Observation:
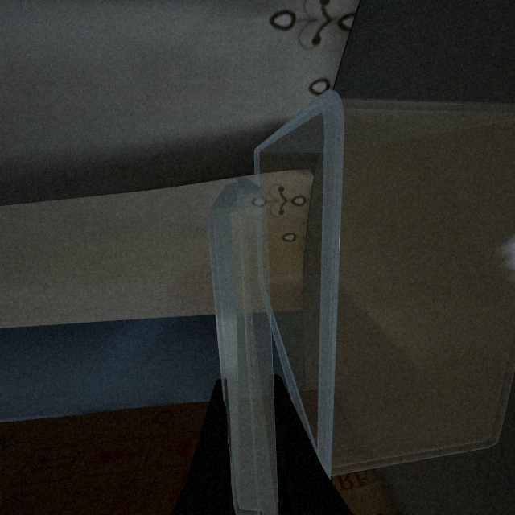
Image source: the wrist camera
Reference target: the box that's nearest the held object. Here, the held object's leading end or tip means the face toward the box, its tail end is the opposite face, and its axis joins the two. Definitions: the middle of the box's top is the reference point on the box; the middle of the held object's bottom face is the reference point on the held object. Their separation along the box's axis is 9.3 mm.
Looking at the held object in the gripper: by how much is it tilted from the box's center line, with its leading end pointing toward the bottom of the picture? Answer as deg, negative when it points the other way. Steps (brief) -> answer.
Leading end at (254, 284)
10 mm back along its center line: (235, 285)
If it were straight, that would be at (235, 285)
The difference has a component of 0.0 px toward the bottom of the picture
At about 1.86 px/mm, that's 0.0 / 1.86 = 0.0 mm
Its tail end leans asin(0.0 / 10) = 0° that way
So: 0
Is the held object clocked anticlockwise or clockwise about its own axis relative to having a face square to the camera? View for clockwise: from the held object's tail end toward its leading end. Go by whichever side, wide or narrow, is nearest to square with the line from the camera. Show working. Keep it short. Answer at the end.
Across its leading end, its midline runs from (248, 179) to (258, 371)
Square to the camera, that would run from (247, 185) to (261, 389)
So it's rolled about 21° clockwise
So: clockwise
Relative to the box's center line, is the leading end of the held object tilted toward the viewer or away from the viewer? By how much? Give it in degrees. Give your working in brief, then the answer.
If it were straight, the held object would be seen about 86° from end-on
It's seen about 88° from end-on
Its tail end leans 88 - 86 = 2° away from the viewer, so its leading end points toward the viewer
So: toward, 2 deg
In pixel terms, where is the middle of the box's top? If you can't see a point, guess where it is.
(272, 246)
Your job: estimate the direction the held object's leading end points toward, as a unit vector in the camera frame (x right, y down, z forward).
[1.00, -0.07, 0.05]
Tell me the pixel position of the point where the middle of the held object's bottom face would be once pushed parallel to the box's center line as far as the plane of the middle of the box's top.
(271, 283)
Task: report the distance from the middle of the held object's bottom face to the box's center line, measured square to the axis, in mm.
23.0 mm
